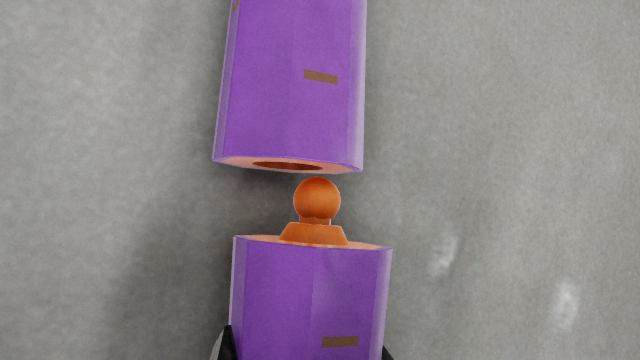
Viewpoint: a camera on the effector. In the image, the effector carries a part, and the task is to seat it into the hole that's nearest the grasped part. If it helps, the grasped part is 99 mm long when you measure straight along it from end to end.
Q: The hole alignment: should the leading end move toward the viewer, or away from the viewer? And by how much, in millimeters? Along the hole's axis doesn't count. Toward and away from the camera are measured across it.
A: Can't tell exactly from this view: probably between 1.0 mm away and 12.0 mm away. A closer look or another angle would help.
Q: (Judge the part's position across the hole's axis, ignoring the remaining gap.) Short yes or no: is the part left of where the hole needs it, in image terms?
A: No
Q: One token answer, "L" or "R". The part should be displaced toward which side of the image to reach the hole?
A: L
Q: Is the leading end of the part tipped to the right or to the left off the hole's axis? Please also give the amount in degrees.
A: 1° right
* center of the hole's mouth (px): (287, 165)
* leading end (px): (318, 176)
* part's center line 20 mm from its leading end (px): (311, 263)
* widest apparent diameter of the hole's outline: 68 px
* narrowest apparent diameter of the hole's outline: 6 px
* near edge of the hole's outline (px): (286, 162)
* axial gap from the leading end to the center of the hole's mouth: 2.4 mm
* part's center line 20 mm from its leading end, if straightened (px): (312, 263)
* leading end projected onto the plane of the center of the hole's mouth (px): (319, 166)
